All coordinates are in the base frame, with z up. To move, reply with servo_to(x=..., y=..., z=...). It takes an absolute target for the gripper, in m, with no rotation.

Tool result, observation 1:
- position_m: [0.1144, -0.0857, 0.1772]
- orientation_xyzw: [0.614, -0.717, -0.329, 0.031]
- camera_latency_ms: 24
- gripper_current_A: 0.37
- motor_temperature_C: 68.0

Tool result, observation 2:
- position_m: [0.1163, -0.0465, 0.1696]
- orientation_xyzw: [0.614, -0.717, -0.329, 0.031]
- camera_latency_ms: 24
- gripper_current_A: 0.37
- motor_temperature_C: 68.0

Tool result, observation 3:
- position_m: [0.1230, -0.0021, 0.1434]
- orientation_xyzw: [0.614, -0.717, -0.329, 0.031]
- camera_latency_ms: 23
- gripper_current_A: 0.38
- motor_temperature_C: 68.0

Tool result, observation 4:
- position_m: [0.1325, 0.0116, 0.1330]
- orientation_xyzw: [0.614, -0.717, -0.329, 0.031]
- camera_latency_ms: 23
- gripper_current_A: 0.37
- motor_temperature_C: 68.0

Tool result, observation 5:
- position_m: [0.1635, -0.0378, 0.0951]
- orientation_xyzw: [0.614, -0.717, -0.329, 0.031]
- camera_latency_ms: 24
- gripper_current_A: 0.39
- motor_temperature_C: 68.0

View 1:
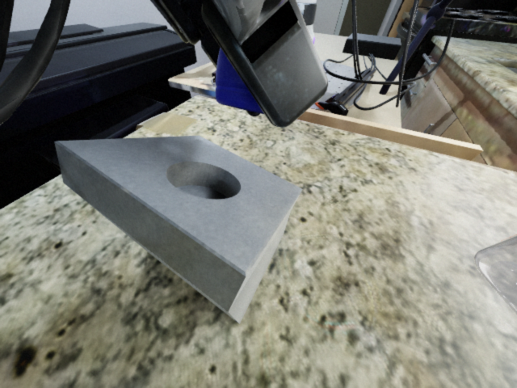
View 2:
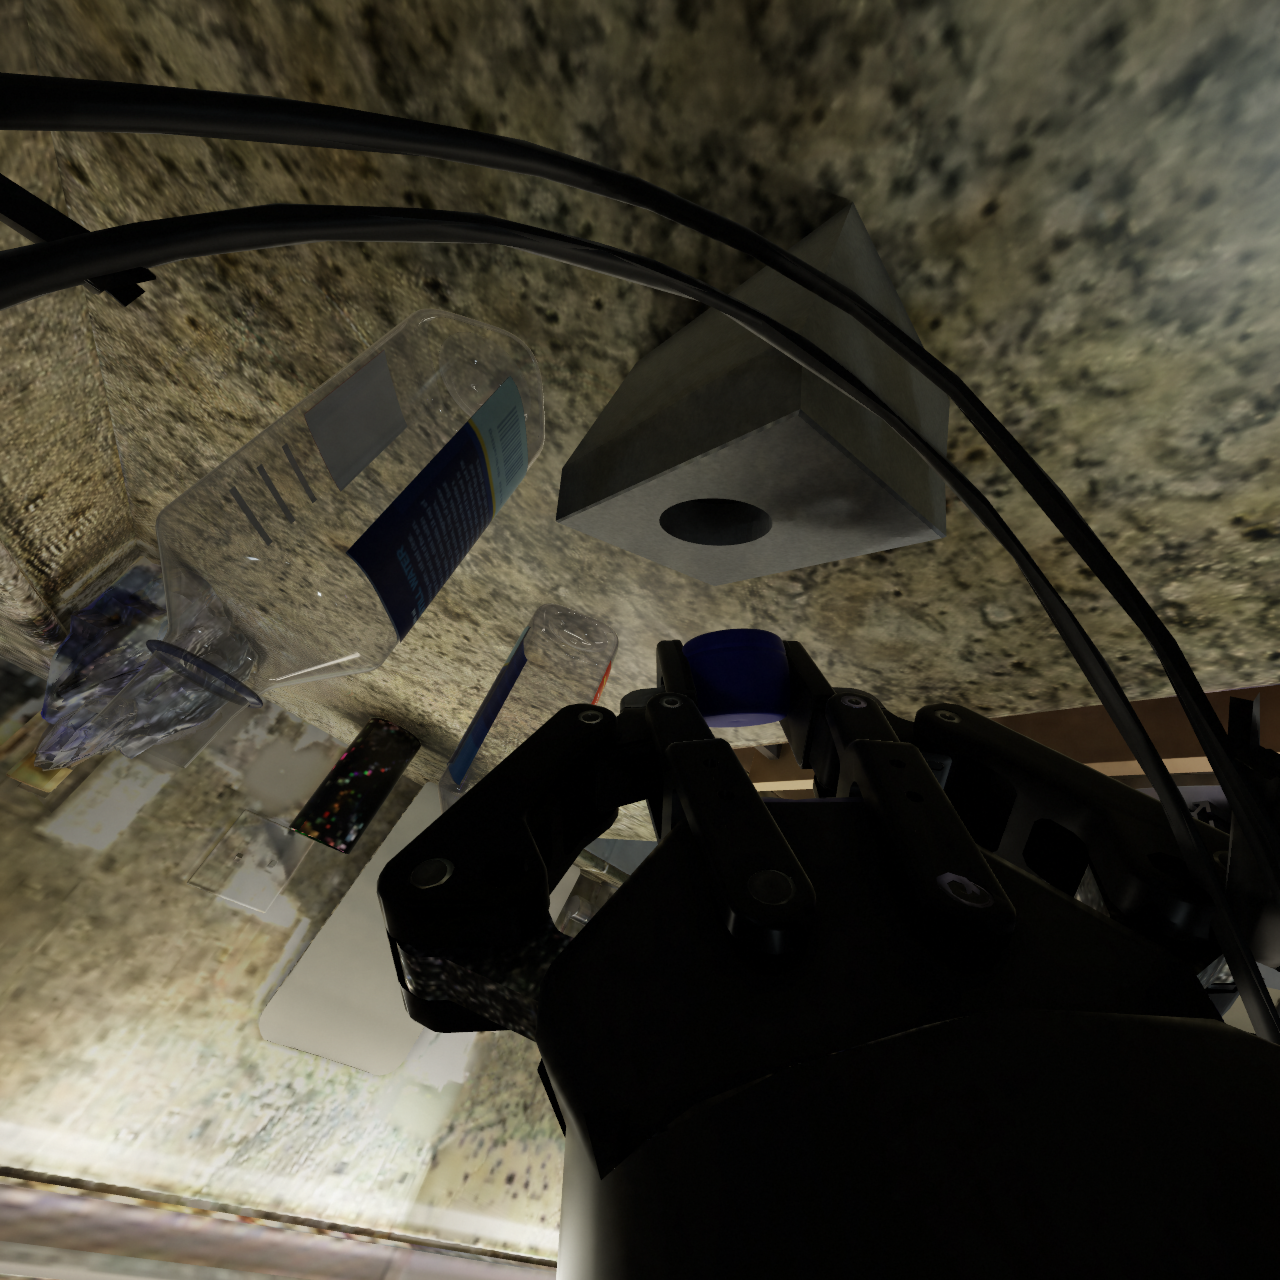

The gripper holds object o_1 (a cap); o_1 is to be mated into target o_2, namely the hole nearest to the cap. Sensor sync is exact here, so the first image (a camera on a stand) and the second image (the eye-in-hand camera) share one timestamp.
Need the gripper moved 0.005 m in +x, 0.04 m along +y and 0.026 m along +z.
servo_to(x=0.1685, y=0.0022, z=0.1211)

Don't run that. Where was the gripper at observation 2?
[0.1163, -0.0465, 0.1696]
